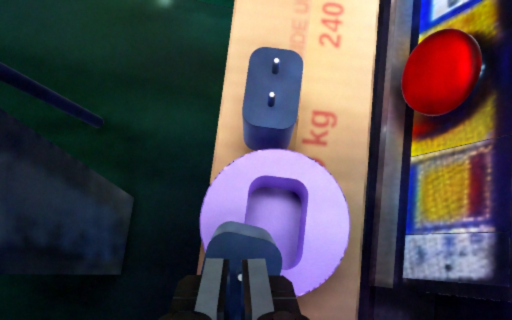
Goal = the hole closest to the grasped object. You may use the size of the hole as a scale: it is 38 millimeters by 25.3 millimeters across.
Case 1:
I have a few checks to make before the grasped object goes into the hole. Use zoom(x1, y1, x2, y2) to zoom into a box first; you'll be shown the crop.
zoom(130, 50, 400, 320)
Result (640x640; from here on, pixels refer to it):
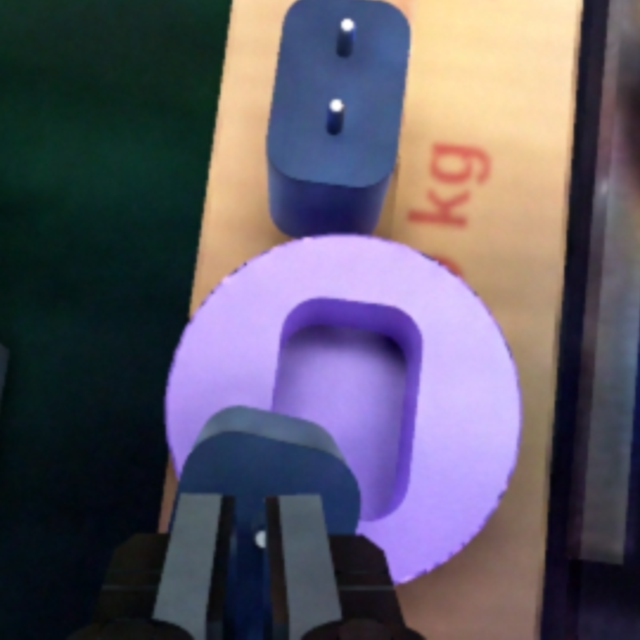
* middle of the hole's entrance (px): (344, 407)
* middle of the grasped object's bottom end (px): (253, 520)
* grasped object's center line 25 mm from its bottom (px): (251, 547)
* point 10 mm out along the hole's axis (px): (347, 401)
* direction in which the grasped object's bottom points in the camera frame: [-0.03, 0.04, 1.00]
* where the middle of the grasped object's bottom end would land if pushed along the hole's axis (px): (253, 520)
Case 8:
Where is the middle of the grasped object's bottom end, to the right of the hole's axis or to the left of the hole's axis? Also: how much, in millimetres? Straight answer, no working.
left, 15.6 mm
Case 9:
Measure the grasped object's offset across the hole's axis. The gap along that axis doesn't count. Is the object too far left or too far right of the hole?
left
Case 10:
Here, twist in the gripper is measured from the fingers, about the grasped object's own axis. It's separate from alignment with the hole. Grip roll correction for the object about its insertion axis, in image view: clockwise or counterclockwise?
counterclockwise
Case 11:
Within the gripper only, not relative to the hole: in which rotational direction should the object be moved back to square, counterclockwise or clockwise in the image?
Counterclockwise
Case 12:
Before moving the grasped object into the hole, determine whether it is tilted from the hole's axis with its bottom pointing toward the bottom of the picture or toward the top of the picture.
up
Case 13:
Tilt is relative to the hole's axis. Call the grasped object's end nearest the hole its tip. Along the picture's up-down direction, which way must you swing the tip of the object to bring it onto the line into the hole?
Downward
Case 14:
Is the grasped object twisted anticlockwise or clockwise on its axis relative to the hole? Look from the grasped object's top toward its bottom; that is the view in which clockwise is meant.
clockwise
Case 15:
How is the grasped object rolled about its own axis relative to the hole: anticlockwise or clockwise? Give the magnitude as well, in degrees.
clockwise, 6 deg
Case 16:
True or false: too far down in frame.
True
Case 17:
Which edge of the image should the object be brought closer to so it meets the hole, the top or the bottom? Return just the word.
top
